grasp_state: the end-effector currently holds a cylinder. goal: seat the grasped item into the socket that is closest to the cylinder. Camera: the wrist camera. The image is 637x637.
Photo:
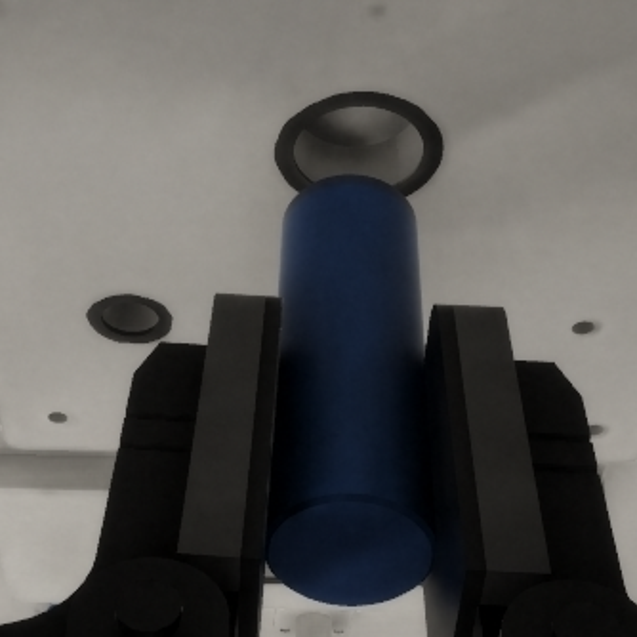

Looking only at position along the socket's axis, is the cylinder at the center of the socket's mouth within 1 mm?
No
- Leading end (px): (349, 227)

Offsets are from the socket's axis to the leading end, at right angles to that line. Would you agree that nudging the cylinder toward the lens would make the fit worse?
Yes

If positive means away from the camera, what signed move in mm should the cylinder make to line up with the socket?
+6 mm
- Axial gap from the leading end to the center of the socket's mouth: 17 mm
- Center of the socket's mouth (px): (358, 152)

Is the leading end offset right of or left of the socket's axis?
Left

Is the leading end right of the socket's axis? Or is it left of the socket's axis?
Left
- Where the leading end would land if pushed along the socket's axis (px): (346, 121)
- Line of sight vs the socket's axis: 47°
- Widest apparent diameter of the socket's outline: 130 px
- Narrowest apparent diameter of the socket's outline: 88 px
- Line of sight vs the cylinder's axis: 37°
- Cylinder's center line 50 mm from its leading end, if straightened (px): (360, 618)
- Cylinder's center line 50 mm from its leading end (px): (349, 554)

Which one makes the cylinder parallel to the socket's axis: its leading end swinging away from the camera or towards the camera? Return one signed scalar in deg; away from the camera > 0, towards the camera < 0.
-13

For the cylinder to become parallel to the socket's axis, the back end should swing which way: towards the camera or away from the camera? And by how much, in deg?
Away, 13°

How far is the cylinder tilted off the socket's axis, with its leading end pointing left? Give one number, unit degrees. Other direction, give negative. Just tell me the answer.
-1
